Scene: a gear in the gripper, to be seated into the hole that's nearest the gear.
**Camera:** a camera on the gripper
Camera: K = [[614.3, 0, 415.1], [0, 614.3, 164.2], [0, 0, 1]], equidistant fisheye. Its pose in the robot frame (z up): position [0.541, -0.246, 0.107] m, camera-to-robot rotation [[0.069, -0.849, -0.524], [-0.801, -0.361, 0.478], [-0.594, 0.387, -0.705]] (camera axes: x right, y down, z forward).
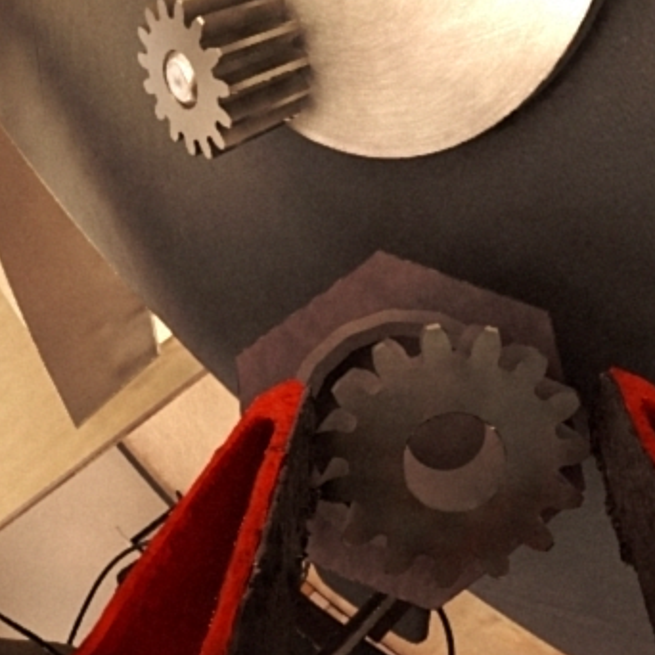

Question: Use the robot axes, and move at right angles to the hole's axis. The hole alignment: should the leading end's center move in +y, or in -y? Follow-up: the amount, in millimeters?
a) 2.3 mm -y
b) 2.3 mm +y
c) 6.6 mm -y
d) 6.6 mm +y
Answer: d
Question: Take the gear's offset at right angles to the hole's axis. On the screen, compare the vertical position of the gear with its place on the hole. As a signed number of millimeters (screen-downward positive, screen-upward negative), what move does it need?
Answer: -1.0 mm
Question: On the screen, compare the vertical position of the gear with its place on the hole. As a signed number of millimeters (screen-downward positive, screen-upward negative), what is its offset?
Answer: +1.0 mm
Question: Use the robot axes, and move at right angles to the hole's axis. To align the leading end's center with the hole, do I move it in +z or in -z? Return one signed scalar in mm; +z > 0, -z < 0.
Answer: 3.8
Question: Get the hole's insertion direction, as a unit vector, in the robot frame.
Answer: [-0.85, 0.25, -0.46]
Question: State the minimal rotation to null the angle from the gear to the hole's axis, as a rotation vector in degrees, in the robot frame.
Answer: [-1, 10, 8]
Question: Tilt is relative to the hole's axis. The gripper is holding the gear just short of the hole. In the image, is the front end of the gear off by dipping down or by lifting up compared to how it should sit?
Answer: up
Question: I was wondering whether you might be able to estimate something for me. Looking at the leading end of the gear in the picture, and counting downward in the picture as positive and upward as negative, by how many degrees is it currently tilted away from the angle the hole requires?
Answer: -13°
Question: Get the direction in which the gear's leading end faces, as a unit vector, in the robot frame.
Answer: [-0.72, 0.38, -0.58]
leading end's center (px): (445, 432)
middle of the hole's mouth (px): (405, 428)
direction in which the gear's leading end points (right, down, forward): [-0.01, 0.25, 0.97]
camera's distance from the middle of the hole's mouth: 12.4 cm
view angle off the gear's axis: 11 degrees
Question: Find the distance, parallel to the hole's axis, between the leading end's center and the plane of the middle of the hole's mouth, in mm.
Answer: Can't tell exactly when looking along the axis: about 0 to 9 mm. A side view would help.
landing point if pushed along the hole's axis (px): (444, 433)
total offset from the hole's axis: 7.6 mm
